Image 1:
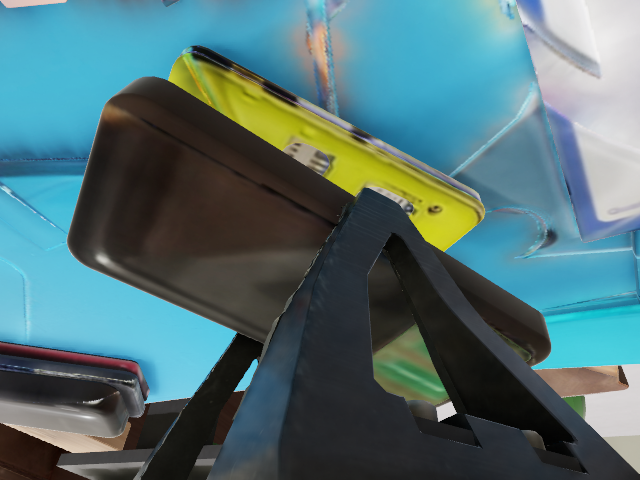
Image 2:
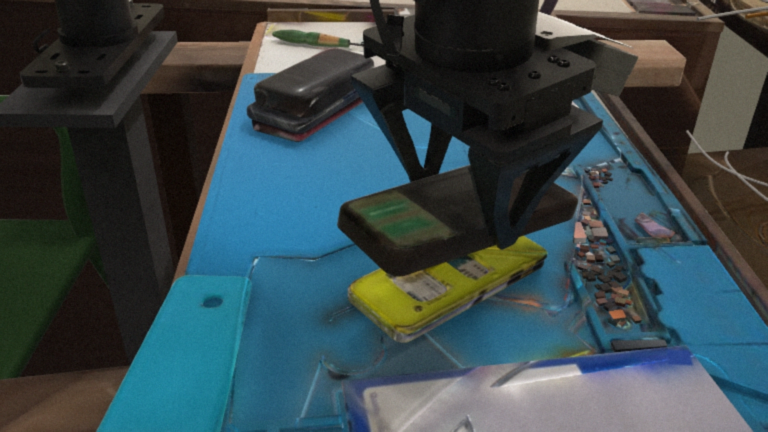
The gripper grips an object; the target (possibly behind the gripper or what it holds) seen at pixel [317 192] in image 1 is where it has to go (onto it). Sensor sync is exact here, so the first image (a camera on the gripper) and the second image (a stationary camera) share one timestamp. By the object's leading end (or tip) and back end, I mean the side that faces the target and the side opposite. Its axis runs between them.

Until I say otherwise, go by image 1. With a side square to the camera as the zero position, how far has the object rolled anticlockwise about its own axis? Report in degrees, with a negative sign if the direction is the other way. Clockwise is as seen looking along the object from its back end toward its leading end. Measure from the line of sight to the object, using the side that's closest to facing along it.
-25
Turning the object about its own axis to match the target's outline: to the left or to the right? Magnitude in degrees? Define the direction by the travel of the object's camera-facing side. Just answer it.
4° left
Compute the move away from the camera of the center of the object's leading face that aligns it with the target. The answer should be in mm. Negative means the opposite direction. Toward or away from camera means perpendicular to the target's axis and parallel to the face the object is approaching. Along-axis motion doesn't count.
1
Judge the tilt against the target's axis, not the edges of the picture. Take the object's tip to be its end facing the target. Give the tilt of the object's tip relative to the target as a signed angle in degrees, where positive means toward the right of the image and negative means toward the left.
+4°
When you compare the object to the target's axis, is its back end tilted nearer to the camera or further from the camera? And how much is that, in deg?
4° nearer
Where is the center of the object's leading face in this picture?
(315, 272)
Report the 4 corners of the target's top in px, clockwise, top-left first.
(177, 49), (495, 211), (405, 283), (138, 173)
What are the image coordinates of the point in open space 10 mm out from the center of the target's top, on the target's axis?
(314, 211)
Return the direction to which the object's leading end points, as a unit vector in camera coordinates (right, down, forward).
[0.15, -0.69, 0.71]
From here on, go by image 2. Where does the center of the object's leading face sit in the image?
(455, 218)
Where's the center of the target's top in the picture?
(452, 267)
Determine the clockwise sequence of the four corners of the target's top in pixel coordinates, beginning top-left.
(345, 283), (488, 214), (551, 251), (406, 333)
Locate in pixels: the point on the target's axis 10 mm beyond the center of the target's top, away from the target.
(453, 253)
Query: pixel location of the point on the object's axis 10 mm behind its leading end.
(458, 203)
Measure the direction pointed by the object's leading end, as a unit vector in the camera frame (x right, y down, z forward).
[-0.10, 0.85, 0.52]
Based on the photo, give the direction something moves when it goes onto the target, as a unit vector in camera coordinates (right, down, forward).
[-0.01, 0.84, 0.55]
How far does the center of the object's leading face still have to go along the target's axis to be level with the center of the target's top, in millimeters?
37 mm
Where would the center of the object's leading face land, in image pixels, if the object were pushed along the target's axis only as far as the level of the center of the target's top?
(451, 269)
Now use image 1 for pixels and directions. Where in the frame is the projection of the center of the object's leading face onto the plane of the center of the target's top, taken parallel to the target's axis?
(324, 192)
